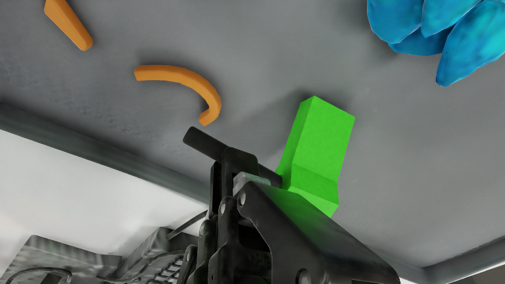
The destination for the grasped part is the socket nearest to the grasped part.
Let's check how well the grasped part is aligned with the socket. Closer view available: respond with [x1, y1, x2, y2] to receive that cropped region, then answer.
[240, 150, 340, 250]
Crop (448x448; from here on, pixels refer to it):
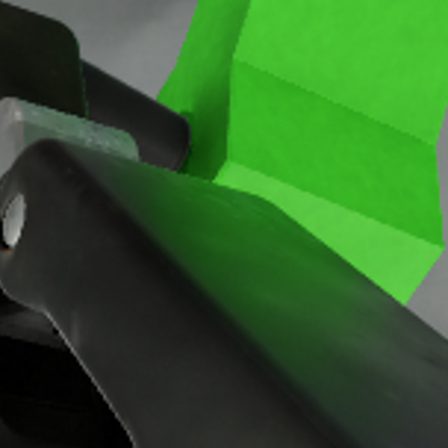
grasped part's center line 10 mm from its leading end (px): (116, 125)
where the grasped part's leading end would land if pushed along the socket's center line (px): (186, 162)
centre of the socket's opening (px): (171, 152)

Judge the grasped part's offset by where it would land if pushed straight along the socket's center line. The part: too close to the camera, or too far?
Too close

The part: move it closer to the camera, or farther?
Farther
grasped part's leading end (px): (173, 156)
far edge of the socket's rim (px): (155, 146)

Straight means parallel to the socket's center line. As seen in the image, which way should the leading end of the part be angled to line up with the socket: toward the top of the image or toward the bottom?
top

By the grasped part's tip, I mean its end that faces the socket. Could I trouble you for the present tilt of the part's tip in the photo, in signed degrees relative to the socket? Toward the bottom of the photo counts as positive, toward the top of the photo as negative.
+7°
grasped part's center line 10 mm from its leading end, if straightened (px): (113, 132)
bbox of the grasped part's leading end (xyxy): [151, 121, 196, 192]

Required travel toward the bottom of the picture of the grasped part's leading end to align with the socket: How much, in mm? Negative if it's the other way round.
0
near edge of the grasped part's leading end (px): (187, 162)
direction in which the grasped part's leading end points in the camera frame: [0.85, 0.49, 0.20]
